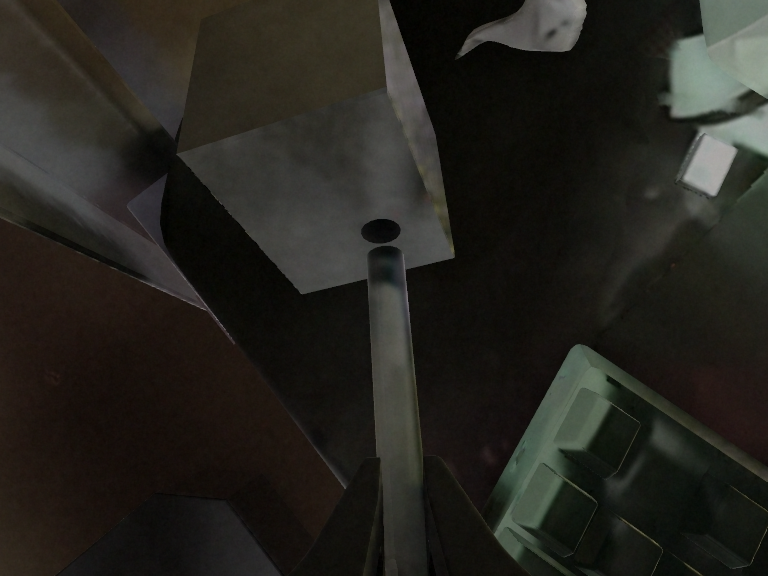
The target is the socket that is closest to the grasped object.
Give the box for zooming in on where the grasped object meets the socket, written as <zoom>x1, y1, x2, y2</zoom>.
<zoom>310, 180, 490, 360</zoom>
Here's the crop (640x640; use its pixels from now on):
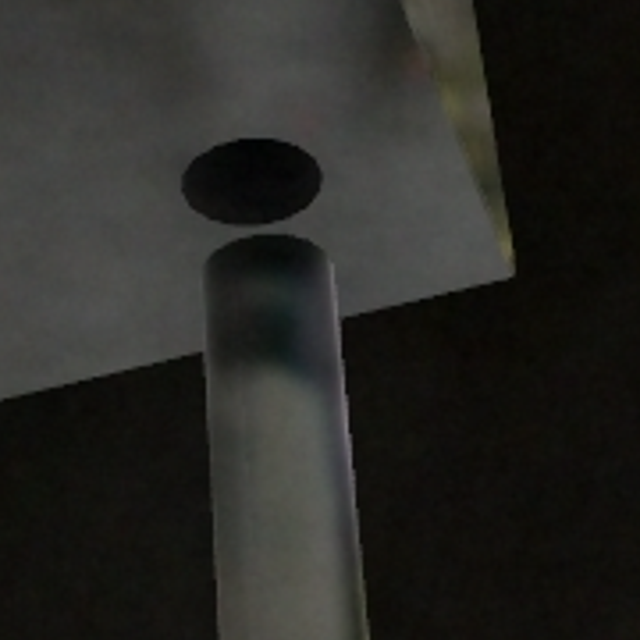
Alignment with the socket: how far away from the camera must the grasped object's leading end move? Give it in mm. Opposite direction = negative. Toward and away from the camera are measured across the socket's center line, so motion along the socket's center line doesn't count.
-4
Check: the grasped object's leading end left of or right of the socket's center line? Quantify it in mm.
1 mm right
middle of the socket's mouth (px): (252, 183)
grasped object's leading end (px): (265, 250)
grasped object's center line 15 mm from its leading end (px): (278, 434)
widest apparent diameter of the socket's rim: 141 px
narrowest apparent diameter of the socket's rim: 87 px
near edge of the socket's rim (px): (248, 137)
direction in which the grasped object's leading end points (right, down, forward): [-0.06, -0.84, 0.54]
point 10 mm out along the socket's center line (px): (261, 302)
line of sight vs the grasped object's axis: 54°
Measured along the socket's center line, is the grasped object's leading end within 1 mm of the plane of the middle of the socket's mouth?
no
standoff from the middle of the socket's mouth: 3 mm
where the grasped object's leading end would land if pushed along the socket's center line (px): (262, 215)
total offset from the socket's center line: 4 mm
